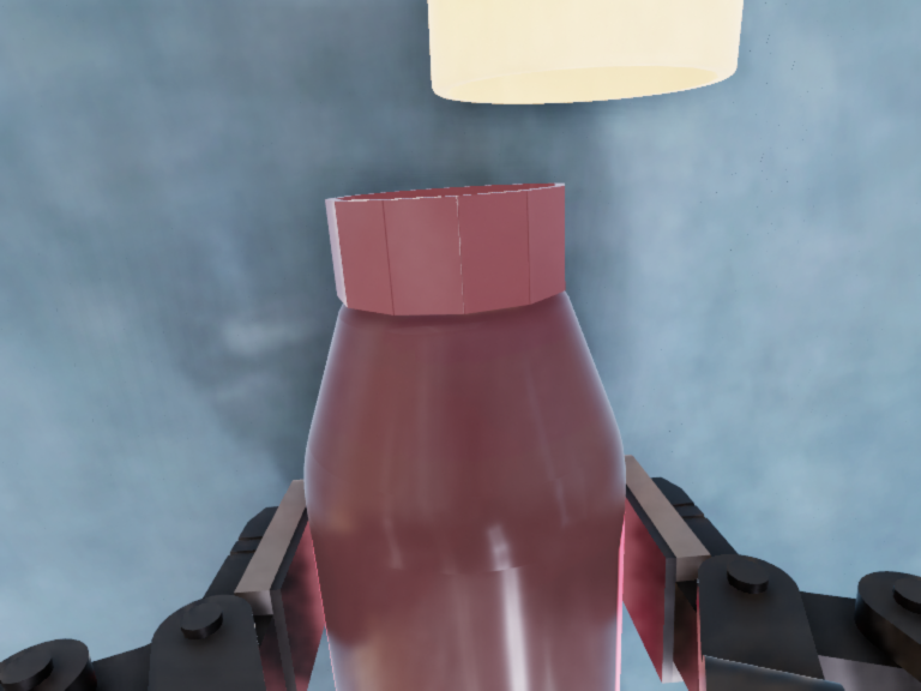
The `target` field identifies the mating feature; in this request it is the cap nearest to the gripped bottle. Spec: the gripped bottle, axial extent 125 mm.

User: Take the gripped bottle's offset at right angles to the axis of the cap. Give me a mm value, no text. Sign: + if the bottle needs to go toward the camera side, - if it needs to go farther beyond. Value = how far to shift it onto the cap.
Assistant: -2

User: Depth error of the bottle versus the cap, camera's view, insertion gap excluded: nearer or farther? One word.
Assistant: nearer
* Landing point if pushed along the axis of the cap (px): (442, 92)
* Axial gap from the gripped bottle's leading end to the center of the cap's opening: 14 mm
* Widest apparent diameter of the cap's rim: 270 px
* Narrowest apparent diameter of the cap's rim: 33 px
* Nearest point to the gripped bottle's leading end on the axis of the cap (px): (574, 185)
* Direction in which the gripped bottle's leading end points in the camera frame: [-0.06, -0.95, -0.30]
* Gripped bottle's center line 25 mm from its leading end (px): (456, 344)

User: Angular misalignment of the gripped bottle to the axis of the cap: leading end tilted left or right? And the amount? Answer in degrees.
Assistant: 1° left
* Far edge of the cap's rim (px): (564, 101)
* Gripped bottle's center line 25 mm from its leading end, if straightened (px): (452, 344)
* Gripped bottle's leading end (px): (446, 190)
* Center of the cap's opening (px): (576, 88)
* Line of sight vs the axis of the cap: 84°
